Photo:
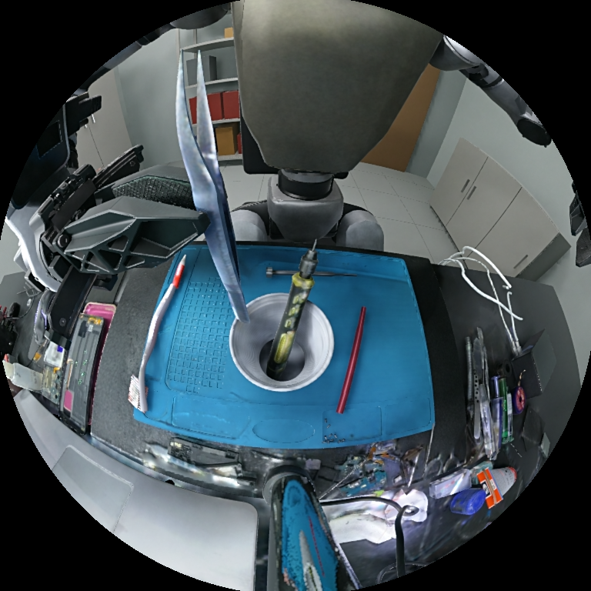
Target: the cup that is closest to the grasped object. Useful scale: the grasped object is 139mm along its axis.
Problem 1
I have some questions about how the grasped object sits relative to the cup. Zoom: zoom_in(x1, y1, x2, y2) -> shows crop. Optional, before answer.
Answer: zoom_in(120, 190, 420, 490)
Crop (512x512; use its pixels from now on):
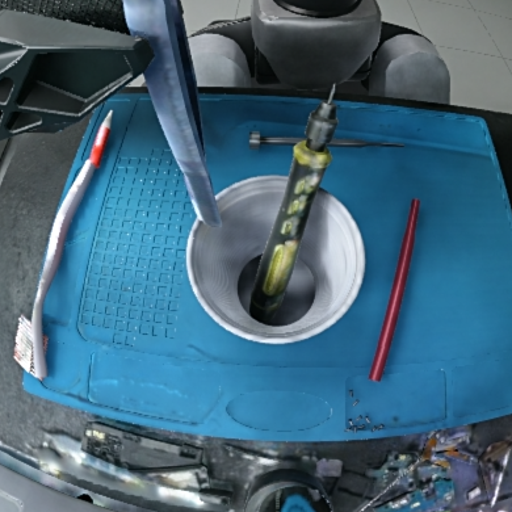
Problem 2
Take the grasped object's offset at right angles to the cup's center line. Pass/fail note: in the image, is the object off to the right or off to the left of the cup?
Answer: Off to the left
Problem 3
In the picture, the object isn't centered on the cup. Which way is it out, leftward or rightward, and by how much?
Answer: Leftward, 22.1 mm
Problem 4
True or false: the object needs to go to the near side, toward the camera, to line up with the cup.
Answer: True
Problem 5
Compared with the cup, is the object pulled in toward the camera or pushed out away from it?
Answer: Pushed out
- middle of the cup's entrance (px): (275, 251)
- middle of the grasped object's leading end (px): (212, 225)
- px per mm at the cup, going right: 2.6
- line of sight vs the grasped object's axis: 24°
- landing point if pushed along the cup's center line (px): (213, 226)
